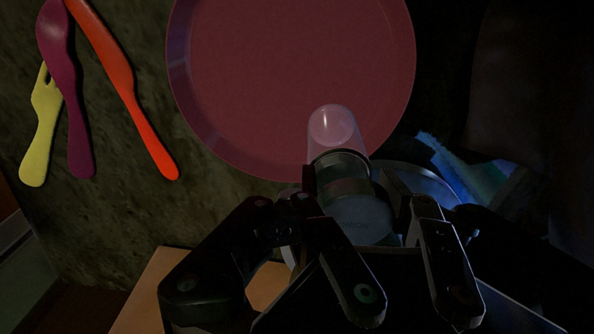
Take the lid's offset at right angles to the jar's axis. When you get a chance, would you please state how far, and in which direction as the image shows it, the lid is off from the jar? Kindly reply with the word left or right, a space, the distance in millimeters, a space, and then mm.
right 3.2 mm
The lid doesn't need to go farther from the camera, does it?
Yes, it does.
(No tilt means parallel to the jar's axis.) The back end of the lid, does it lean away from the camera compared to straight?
Yes
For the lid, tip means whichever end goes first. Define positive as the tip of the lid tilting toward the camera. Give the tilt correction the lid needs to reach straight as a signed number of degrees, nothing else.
-5.4
